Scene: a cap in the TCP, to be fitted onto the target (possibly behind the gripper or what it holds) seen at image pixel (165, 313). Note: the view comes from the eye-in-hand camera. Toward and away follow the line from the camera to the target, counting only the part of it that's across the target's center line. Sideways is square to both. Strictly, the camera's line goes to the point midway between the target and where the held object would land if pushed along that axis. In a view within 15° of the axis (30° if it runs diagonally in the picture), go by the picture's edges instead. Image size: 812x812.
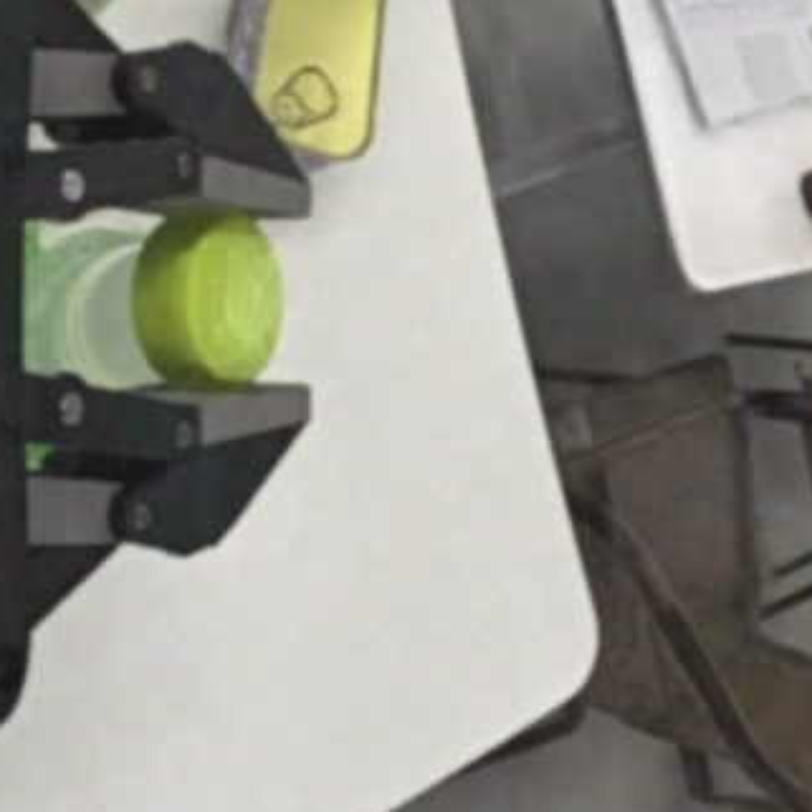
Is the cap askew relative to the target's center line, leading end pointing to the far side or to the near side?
near side

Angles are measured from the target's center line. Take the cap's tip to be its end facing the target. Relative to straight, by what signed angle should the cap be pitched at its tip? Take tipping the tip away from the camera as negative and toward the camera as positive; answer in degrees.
-23°

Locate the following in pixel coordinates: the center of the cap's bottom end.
(188, 300)

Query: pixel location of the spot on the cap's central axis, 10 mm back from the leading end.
(233, 299)

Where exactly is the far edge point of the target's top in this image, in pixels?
(220, 287)

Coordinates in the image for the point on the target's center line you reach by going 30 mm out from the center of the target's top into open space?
(234, 281)

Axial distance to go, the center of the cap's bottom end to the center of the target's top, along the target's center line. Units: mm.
11.8 mm

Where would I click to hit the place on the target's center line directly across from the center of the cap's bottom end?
(189, 302)

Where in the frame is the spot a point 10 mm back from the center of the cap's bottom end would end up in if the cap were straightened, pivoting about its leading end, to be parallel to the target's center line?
(211, 289)

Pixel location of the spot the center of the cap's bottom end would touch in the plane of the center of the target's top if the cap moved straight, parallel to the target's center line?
(163, 312)
